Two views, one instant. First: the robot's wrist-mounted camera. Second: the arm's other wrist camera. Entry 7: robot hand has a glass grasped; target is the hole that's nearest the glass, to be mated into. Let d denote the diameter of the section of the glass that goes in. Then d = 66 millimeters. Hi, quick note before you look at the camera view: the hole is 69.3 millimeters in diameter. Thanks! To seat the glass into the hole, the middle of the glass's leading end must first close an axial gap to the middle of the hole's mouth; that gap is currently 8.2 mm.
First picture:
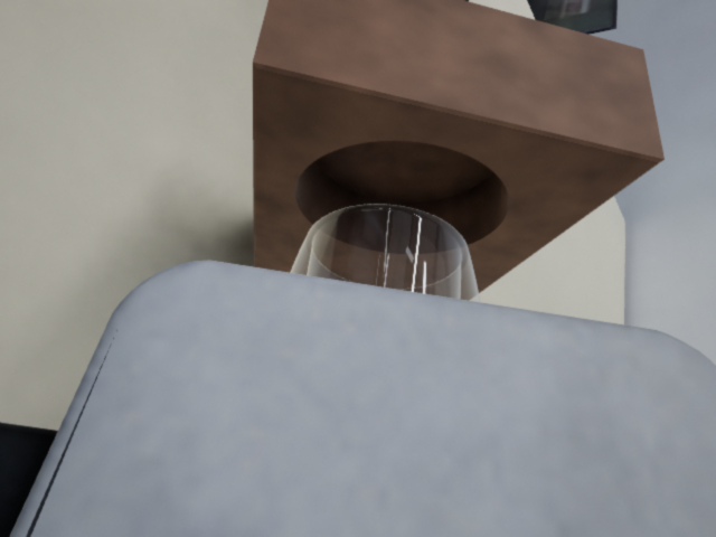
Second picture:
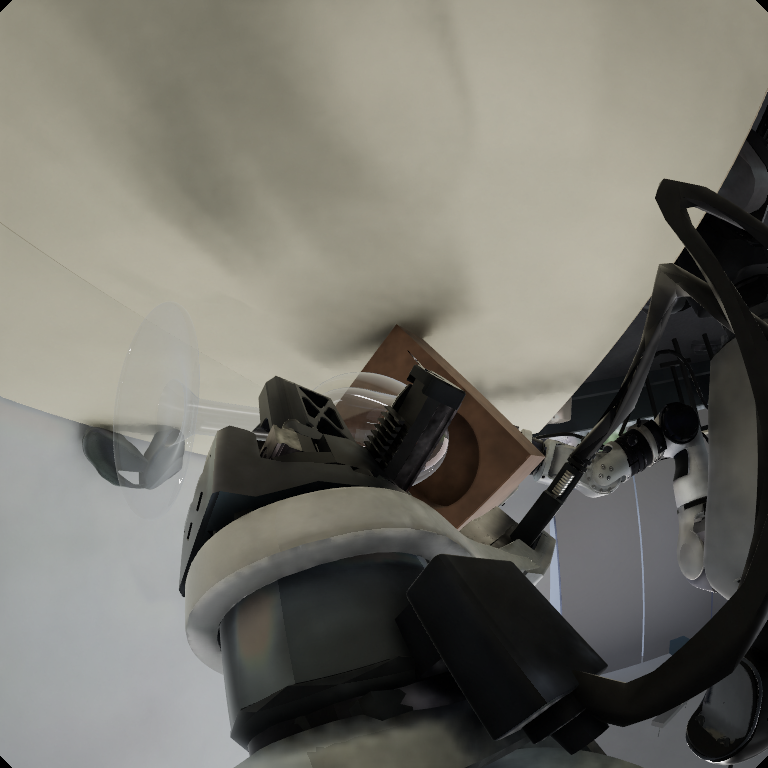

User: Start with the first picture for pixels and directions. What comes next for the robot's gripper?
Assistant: Tilt the glass's back end 6° to the far side, pivoting on its leading end. Shift the glass 3.3 mm right and 17.2 mm to the near side. Then guide it straight in.
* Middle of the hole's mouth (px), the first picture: [399, 208]
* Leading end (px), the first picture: [386, 252]
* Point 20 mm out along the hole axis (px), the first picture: [395, 263]
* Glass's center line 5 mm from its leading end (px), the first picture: [384, 264]
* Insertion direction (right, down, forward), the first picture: [0.10, -0.91, 0.39]
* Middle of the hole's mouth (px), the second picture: [431, 457]
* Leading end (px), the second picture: [409, 439]
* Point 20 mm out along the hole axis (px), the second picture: [415, 455]
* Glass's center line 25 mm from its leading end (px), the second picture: [389, 437]
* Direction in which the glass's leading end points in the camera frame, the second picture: [0.53, 0.17, 0.83]
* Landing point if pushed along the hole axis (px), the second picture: [415, 440]
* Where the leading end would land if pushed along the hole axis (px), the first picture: [387, 232]
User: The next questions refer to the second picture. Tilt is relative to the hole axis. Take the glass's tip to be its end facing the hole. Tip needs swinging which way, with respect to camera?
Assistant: Toward the camera.
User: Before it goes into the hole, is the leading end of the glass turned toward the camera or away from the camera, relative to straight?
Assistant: away
